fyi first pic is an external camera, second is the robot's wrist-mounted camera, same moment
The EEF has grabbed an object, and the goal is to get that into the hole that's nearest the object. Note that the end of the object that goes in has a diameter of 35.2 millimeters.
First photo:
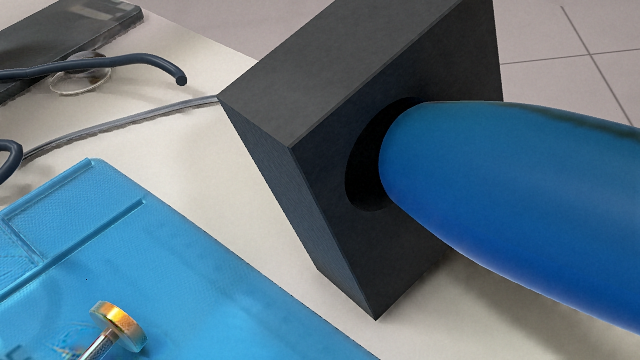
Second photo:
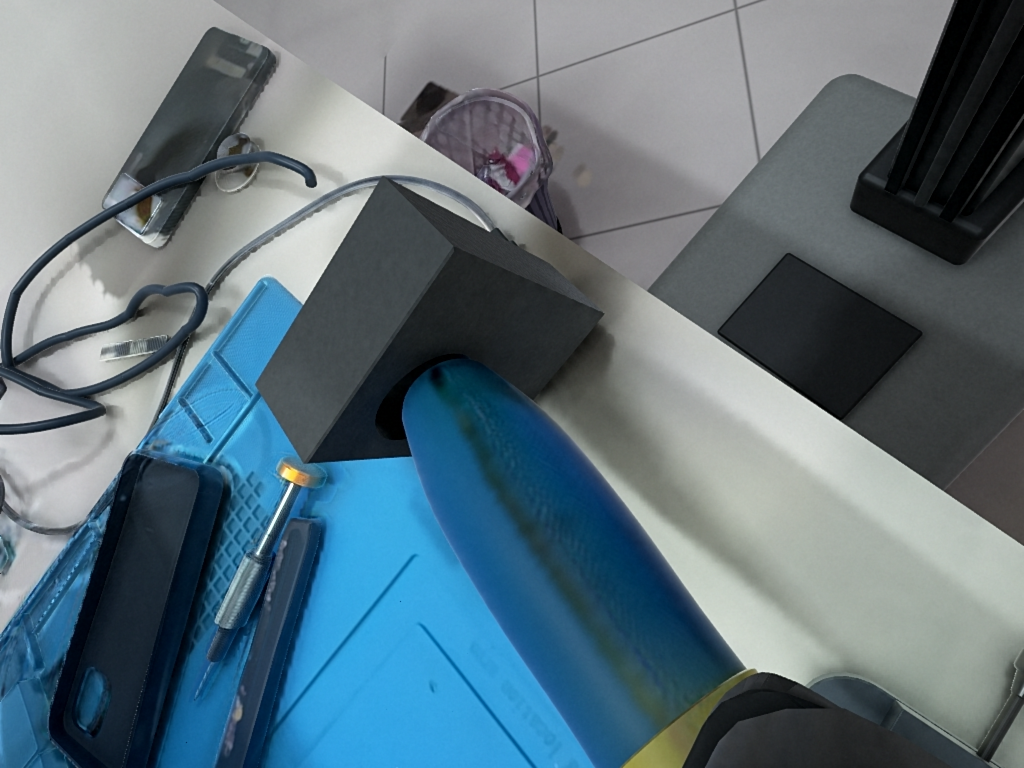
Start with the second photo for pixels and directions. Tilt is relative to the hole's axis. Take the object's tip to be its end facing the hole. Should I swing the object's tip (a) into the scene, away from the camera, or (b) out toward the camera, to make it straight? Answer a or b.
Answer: b

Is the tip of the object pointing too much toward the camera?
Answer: No

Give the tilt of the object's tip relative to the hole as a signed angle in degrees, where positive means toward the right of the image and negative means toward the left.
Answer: +4°

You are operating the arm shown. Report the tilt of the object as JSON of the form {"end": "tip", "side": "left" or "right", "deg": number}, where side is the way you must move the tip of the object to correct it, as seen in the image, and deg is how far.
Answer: {"end": "tip", "side": "left", "deg": 4}

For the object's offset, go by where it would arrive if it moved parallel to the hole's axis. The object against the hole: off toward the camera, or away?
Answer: toward the camera

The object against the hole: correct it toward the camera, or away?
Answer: away

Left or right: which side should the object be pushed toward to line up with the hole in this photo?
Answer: left

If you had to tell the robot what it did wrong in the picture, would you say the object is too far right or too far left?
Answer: I'd say it's too far right.

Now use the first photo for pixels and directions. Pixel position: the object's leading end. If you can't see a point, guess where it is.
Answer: (413,153)

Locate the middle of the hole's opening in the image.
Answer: (392,156)

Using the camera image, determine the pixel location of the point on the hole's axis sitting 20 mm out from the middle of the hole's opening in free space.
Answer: (445,189)

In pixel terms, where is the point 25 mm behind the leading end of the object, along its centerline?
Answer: (482,176)

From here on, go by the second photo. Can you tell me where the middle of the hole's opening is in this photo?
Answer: (427,398)

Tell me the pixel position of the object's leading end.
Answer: (445,394)

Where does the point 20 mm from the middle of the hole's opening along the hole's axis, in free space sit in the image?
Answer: (465,445)

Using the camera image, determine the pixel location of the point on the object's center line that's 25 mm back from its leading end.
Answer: (484,449)

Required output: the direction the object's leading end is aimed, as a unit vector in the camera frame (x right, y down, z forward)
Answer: [-0.50, -0.60, 0.62]

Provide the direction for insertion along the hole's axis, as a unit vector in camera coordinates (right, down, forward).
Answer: [-0.61, -0.67, 0.43]

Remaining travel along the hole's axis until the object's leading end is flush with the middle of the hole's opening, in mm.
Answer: 3 mm

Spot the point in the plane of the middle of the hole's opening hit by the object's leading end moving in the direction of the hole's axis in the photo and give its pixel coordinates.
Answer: (438,387)

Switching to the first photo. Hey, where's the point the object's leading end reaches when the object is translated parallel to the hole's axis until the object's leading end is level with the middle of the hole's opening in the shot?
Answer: (405,147)

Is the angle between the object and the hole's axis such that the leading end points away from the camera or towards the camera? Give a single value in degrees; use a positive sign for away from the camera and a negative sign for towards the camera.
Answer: +11

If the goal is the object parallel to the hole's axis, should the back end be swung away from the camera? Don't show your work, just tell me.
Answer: yes
